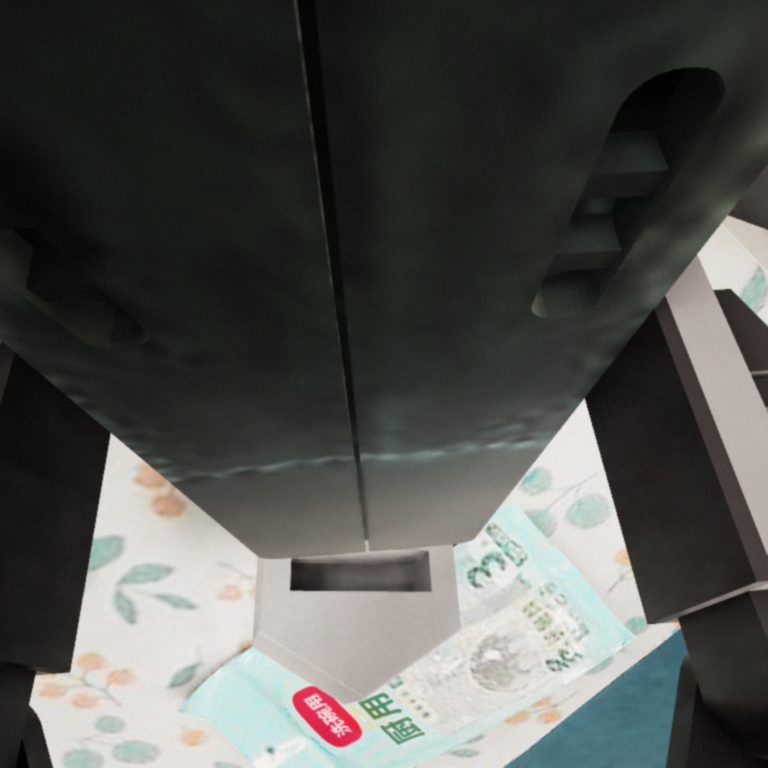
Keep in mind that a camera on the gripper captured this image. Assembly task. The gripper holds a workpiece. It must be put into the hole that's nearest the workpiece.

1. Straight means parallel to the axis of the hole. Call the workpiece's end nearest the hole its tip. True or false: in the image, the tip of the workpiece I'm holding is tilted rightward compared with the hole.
True

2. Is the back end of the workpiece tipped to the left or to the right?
left

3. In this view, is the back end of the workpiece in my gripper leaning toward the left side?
Yes

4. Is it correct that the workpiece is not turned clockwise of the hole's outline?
Yes

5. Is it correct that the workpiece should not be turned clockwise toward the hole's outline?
No

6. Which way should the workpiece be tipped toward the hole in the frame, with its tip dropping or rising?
dropping

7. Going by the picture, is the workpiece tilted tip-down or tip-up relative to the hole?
tip-up

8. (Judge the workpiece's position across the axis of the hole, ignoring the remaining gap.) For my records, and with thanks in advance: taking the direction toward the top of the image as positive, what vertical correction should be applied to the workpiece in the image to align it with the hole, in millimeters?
+11.5 mm

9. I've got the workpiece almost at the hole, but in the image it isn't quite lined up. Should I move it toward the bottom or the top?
top

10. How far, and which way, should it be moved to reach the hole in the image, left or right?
19.5 mm right

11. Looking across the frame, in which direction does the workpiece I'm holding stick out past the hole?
To the left.

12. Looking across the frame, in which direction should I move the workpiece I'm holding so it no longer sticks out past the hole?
To the right.
